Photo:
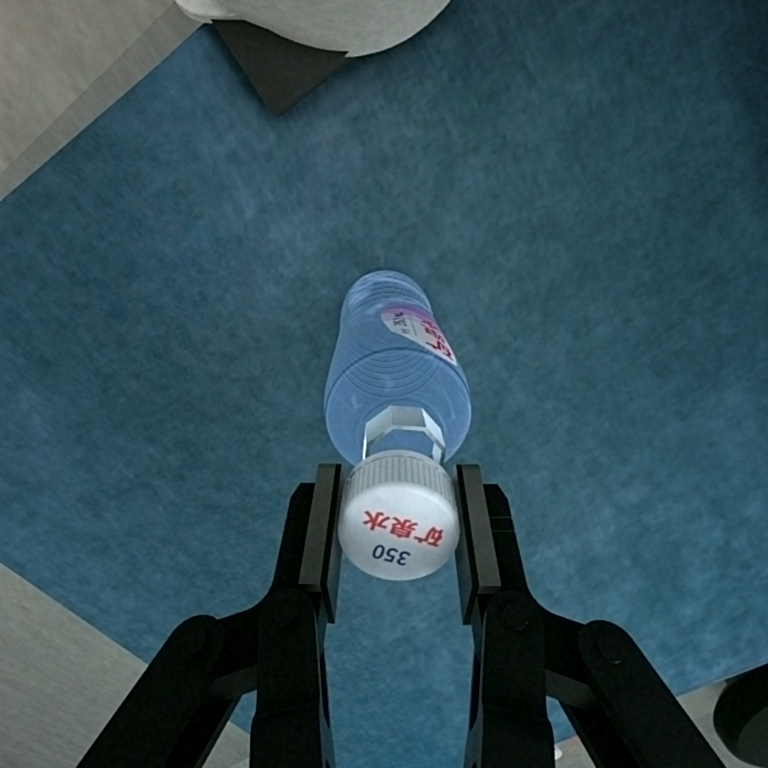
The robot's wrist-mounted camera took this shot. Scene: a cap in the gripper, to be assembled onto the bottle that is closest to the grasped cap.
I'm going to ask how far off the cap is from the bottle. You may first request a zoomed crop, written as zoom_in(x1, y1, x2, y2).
zoom_in(300, 370, 490, 560)
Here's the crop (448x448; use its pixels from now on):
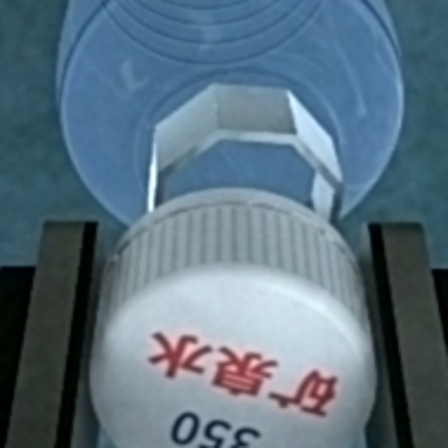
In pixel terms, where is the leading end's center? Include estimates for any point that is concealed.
(231,299)
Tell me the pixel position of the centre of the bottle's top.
(245,214)
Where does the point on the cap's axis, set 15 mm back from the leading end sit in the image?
(232,381)
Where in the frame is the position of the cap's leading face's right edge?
(363,290)
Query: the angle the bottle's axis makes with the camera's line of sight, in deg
34.0 degrees
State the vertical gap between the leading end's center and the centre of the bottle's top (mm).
13.9 mm
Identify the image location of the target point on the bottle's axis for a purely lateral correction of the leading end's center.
(253,277)
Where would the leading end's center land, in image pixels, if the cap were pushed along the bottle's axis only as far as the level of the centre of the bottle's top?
(225,235)
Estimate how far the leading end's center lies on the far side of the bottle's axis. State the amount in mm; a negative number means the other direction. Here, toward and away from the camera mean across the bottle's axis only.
3.1
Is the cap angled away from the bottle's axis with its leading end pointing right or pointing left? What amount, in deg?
Right, 3.0 degrees
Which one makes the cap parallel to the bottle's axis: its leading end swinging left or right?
Left
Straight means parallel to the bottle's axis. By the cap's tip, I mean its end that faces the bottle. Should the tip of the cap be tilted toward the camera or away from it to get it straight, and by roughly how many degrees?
Toward the camera, 1.7°
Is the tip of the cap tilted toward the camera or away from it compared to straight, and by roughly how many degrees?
Away from the camera, 1.7°
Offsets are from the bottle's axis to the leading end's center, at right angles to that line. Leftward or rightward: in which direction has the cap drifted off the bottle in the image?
Leftward
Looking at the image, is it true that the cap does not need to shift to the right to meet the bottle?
No
